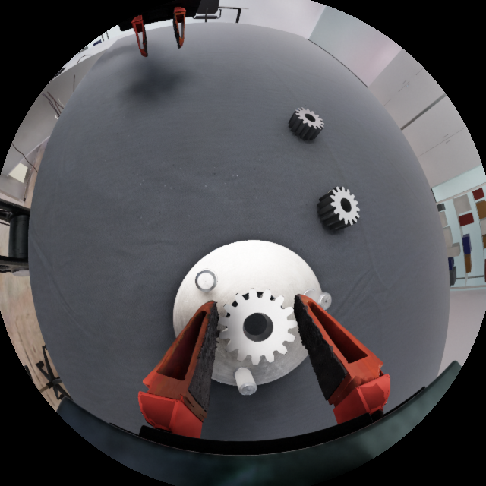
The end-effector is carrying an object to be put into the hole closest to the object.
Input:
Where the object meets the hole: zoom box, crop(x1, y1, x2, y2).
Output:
crop(160, 230, 320, 390)
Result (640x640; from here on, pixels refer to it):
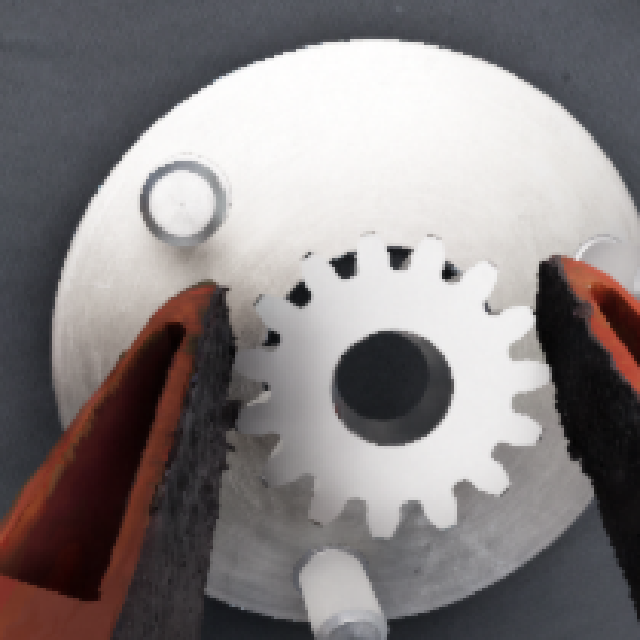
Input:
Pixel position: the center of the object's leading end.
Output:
[382, 375]
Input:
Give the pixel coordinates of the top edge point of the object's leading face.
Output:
[381, 250]
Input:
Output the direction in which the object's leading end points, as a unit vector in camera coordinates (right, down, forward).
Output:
[0.02, 0.39, 0.92]
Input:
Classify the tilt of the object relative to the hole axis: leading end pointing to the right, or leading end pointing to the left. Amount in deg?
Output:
Right, 10.7°
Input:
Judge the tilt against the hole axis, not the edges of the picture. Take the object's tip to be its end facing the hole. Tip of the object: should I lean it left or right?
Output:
Left.
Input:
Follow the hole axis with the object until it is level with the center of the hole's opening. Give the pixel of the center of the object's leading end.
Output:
[346, 334]
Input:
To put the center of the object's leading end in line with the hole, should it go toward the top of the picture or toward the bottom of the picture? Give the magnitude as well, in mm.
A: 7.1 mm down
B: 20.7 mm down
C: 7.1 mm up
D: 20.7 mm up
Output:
A
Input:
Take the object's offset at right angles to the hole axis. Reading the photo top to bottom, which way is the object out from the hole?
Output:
Toward the top
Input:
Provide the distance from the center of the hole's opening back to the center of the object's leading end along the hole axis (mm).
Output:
30.2 mm
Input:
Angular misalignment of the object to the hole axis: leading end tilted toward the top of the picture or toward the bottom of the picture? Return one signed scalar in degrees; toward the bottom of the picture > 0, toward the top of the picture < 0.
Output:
13.5
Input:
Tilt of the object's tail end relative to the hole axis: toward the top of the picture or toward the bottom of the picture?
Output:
Up
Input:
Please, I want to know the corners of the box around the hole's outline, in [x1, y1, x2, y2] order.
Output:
[263, 247, 495, 470]
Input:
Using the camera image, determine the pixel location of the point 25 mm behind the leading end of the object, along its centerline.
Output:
[392, 388]
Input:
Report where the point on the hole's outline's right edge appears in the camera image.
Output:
[497, 353]
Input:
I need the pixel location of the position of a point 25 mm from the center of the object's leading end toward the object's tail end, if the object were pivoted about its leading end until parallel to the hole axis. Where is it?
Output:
[428, 427]
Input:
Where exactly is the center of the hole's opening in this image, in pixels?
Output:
[384, 364]
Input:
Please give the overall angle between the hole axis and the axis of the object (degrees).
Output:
17.4°
